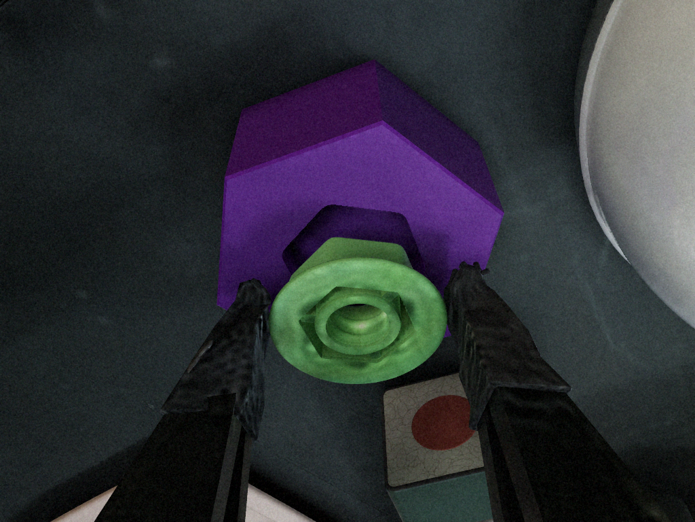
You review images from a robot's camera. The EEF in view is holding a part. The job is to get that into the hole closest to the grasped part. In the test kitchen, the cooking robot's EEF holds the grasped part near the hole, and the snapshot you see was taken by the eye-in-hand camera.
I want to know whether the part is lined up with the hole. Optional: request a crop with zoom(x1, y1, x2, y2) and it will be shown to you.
zoom(200, 130, 460, 390)
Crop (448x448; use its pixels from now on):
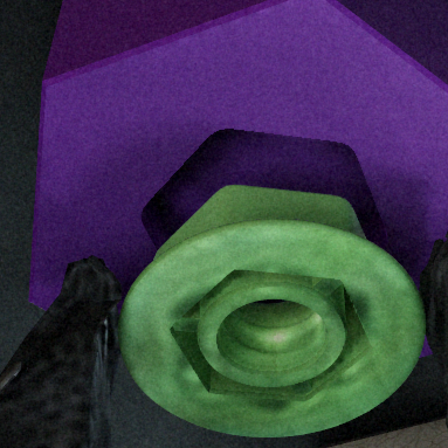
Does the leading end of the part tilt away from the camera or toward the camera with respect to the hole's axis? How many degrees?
5° toward
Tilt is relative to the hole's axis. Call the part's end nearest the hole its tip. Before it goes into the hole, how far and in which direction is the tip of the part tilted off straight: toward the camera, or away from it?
5° toward the camera
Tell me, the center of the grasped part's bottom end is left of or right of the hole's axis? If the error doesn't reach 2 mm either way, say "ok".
ok
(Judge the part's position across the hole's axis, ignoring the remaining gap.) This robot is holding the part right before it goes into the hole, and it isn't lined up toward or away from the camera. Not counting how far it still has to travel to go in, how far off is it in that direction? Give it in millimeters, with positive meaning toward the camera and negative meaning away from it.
-3.0 mm
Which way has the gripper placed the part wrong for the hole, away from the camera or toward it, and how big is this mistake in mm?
Away from the camera, 3.0 mm.
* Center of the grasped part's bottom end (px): (268, 263)
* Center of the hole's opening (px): (265, 228)
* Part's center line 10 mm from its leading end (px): (271, 324)
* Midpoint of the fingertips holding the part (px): (272, 251)
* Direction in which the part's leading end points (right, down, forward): [-0.02, -0.66, 0.75]
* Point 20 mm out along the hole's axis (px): (269, 339)
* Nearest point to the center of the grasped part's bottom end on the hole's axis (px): (266, 244)
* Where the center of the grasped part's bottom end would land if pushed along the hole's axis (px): (268, 248)
